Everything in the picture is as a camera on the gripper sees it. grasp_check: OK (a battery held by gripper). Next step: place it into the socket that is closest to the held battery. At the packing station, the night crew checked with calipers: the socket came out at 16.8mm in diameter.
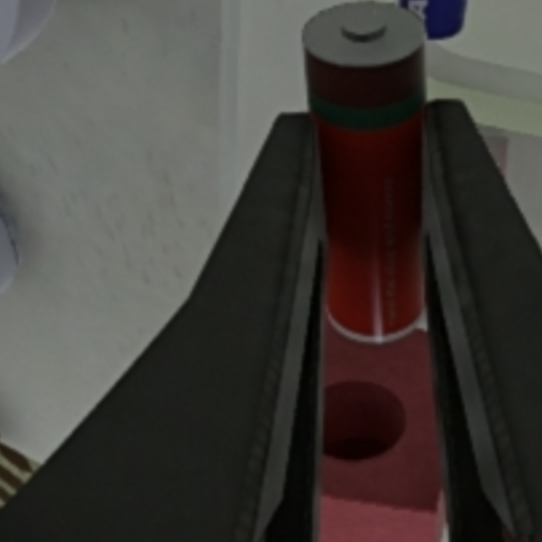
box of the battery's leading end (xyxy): [327, 272, 425, 343]
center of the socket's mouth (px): (353, 419)

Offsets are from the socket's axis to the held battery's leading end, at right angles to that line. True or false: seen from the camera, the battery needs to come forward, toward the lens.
True
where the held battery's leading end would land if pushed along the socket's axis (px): (379, 405)
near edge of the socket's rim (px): (355, 460)
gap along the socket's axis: 27 mm
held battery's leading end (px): (376, 306)
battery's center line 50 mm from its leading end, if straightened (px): (365, 17)
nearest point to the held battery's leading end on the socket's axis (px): (346, 322)
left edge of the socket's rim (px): (300, 421)
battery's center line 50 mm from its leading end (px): (363, 22)
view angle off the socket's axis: 33°

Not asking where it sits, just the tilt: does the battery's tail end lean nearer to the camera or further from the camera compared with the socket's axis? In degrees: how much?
nearer, 1°
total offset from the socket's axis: 5 mm
